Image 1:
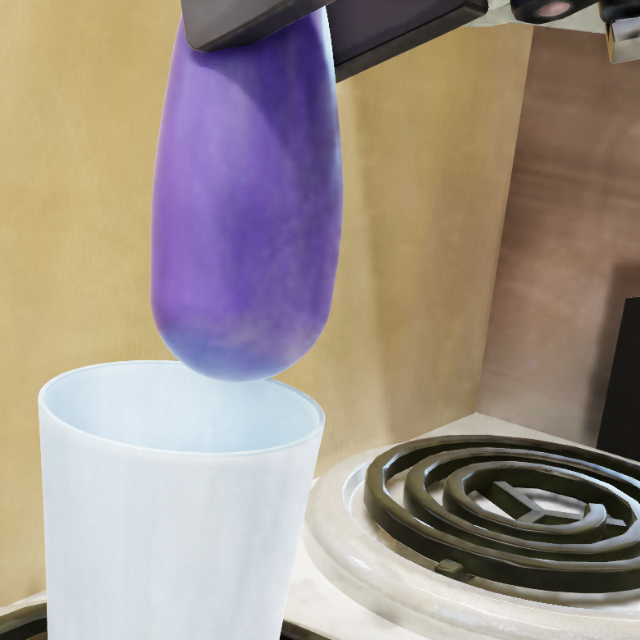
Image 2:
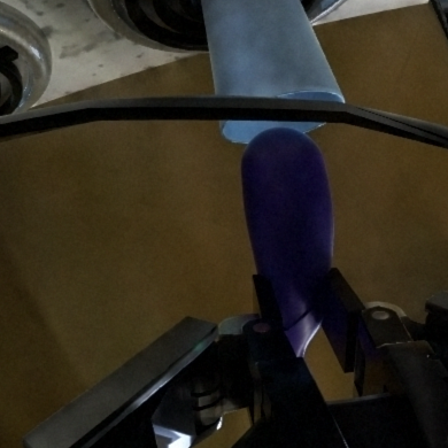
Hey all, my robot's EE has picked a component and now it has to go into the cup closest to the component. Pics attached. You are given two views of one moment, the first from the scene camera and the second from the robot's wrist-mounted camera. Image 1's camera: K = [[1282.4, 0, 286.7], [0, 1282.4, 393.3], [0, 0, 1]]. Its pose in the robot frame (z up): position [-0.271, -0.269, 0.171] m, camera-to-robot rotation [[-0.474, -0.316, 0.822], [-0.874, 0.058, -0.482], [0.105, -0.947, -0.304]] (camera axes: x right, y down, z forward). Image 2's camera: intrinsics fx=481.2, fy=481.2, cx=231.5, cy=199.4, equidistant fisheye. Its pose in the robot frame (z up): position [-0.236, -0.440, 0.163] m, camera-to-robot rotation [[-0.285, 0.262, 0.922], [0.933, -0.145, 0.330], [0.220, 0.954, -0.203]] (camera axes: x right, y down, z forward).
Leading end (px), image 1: [235, 382]

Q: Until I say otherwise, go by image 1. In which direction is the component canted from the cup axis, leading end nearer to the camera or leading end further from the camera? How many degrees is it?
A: 11° nearer

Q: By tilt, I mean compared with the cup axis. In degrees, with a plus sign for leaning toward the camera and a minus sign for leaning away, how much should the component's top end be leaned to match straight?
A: +11°

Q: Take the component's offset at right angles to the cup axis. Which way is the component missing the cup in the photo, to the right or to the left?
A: It's missing it to the right.

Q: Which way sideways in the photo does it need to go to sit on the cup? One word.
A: left
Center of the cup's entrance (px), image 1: [183, 402]
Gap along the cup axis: 5 mm
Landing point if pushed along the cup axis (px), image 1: [233, 411]
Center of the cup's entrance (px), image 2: [283, 119]
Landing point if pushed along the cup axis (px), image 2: [273, 114]
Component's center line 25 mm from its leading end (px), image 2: [285, 196]
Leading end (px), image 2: [276, 127]
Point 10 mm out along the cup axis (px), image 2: [290, 143]
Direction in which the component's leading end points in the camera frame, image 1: [-0.04, 0.99, 0.11]
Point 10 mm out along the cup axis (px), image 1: [188, 346]

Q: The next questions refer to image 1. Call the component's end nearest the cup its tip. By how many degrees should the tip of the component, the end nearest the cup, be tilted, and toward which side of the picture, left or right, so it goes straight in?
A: 3° to the left

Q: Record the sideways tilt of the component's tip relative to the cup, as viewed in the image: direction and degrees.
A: Right, 3°
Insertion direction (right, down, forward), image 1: [-0.11, 0.95, 0.30]

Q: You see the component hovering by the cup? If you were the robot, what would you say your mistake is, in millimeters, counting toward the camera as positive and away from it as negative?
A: +2 mm

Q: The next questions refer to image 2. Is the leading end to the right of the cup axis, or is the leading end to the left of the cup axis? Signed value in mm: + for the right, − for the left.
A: -3

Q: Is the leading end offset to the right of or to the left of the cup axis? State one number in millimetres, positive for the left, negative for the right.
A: +3
